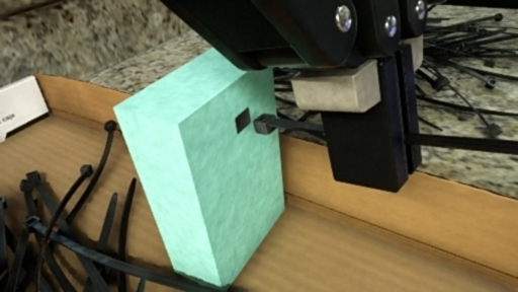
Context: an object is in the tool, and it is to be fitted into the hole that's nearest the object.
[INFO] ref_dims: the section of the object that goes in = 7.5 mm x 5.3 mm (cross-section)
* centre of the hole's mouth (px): (243, 120)
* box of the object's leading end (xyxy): [250, 112, 265, 133]
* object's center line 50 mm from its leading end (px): (383, 139)
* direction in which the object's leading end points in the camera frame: [-0.73, -0.14, 0.67]
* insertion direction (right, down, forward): [-0.85, -0.23, 0.47]
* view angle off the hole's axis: 59°
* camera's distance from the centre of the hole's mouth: 14.7 cm
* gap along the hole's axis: 8.2 mm
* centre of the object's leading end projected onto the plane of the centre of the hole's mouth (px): (240, 118)
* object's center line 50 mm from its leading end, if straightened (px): (391, 153)
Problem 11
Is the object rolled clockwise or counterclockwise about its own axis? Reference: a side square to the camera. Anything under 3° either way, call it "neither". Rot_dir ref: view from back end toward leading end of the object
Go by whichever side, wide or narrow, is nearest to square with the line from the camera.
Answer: counterclockwise
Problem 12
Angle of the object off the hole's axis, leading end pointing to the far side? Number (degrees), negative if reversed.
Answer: 14
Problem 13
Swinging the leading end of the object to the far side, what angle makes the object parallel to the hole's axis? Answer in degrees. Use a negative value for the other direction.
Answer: -14
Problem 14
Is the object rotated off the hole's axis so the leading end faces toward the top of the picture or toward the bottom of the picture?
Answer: down
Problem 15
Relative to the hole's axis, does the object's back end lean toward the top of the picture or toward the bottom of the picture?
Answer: up
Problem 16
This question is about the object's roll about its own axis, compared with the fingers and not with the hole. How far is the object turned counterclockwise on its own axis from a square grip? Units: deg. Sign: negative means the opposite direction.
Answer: 5
